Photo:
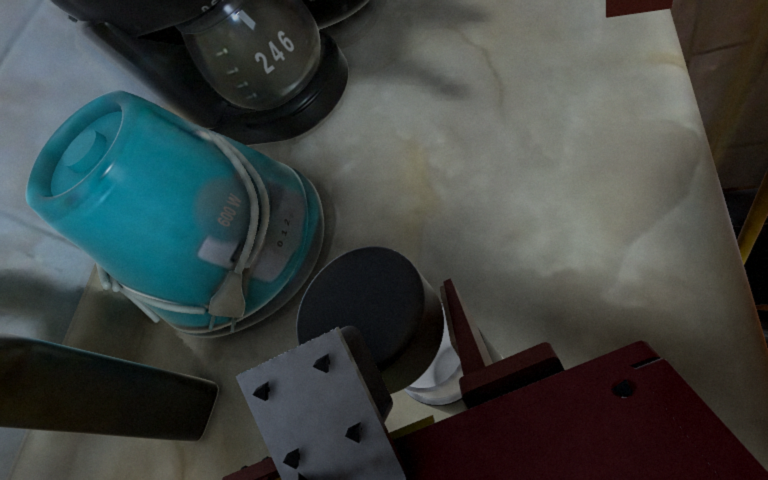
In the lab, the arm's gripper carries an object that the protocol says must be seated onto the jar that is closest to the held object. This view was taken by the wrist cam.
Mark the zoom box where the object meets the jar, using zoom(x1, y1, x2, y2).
zoom(320, 230, 540, 450)
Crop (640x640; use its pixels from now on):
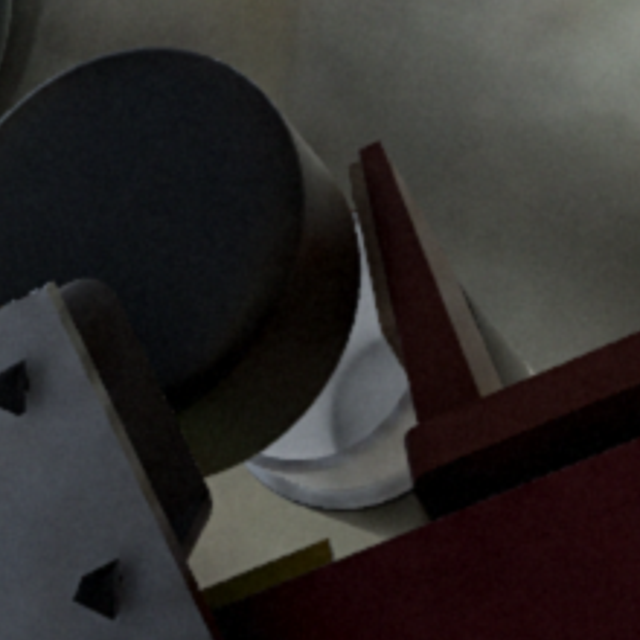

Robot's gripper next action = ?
Tilt the object's rear end 5° down in the image, pivoting on its leading end. Shift the object 4.3 mm right and 2.4 mm up in the image. Then guide it straight on.
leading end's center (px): (182, 290)
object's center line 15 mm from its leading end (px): (130, 247)
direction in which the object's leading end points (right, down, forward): [0.43, 0.51, 0.75]
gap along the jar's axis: 34.3 mm
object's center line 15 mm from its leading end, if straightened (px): (133, 257)
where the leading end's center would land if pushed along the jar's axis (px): (272, 349)
